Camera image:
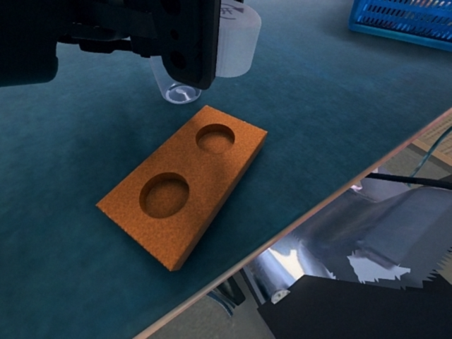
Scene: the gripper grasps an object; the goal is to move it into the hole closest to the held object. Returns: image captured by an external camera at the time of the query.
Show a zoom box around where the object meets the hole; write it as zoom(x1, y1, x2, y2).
zoom(150, 0, 370, 220)
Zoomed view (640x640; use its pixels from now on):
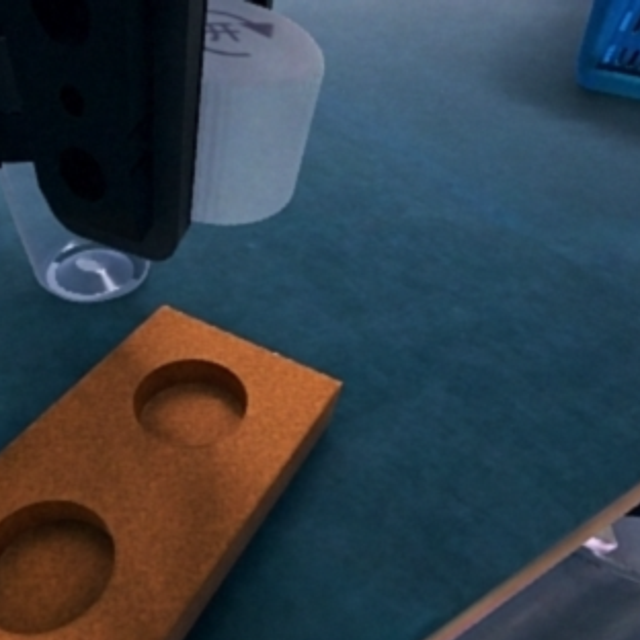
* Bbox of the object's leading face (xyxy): [117, 124, 293, 226]

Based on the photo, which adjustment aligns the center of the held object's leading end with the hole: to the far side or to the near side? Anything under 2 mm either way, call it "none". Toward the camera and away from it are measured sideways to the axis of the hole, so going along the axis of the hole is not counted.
Far side

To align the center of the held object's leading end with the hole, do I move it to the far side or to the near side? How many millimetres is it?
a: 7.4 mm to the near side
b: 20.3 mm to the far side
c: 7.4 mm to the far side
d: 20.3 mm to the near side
c
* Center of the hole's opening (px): (190, 399)
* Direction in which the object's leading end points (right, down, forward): [-0.14, 0.46, 0.88]
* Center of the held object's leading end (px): (207, 171)
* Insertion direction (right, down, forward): [0.00, 0.51, 0.86]

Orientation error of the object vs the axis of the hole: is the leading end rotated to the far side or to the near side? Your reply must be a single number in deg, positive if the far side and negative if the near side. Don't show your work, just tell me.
4

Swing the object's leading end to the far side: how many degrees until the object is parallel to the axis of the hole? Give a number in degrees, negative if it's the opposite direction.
-4
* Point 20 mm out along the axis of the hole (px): (185, 349)

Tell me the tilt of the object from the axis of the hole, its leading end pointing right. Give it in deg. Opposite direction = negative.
-8
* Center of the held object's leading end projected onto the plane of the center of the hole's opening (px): (214, 416)
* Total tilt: 9°
